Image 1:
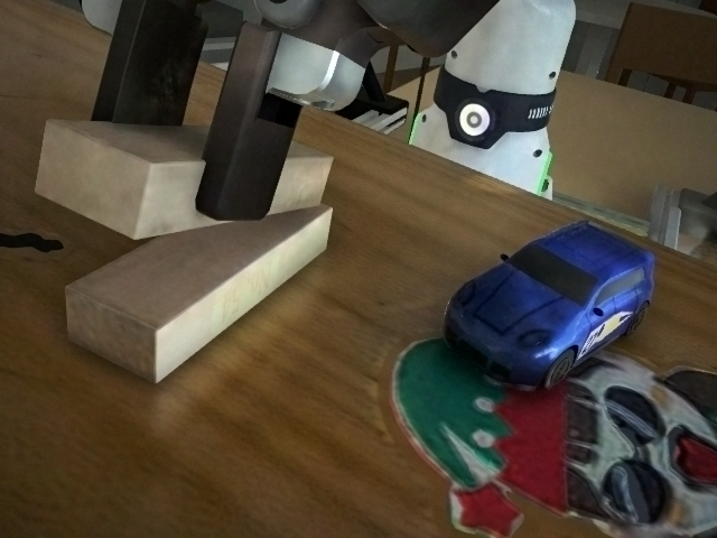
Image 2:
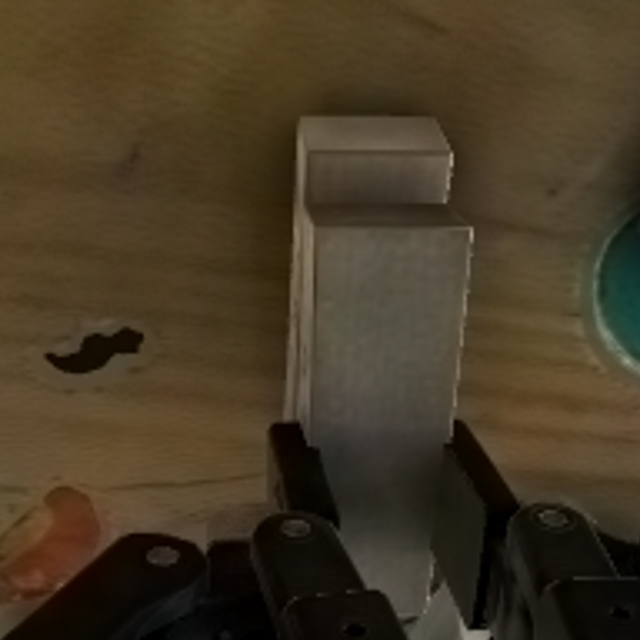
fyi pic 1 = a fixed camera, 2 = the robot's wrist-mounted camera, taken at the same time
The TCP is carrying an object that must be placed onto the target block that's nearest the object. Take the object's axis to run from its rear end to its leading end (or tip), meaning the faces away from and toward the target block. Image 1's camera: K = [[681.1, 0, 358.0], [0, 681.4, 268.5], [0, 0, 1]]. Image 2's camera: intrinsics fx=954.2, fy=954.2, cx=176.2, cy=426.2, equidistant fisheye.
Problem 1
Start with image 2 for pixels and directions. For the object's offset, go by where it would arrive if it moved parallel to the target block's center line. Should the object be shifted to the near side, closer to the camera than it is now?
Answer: Yes
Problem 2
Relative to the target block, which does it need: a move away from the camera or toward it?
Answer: toward
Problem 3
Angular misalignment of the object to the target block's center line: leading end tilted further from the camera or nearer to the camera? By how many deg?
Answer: further, 14°
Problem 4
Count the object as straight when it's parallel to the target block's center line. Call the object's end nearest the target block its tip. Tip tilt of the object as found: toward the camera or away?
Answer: As found, the tip is tilted 14° away from the camera.
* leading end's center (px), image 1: (204, 200)
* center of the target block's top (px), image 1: (219, 240)
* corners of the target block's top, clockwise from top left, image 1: (60, 285), (261, 179), (335, 206), (157, 332)
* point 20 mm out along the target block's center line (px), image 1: (225, 166)
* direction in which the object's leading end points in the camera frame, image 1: [-0.29, 0.91, 0.29]
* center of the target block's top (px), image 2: (363, 333)
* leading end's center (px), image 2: (365, 405)
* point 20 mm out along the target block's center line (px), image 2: (379, 406)
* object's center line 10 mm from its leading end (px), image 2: (375, 432)
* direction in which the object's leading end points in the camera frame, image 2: [-0.01, -0.48, 0.88]
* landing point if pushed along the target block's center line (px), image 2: (355, 359)
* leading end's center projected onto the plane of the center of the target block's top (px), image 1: (201, 248)
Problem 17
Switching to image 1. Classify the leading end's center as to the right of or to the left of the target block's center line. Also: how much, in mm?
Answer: left, 4 mm
